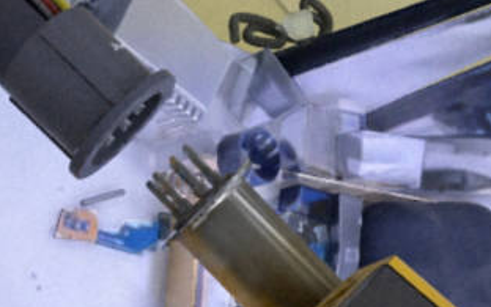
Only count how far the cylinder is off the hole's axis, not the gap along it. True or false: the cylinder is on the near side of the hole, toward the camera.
False
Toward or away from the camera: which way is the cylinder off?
Away from the camera
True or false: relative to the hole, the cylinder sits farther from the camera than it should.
True
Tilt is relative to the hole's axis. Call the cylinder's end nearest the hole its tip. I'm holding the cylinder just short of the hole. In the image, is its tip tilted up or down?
Up
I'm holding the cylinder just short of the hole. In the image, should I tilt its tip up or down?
Down
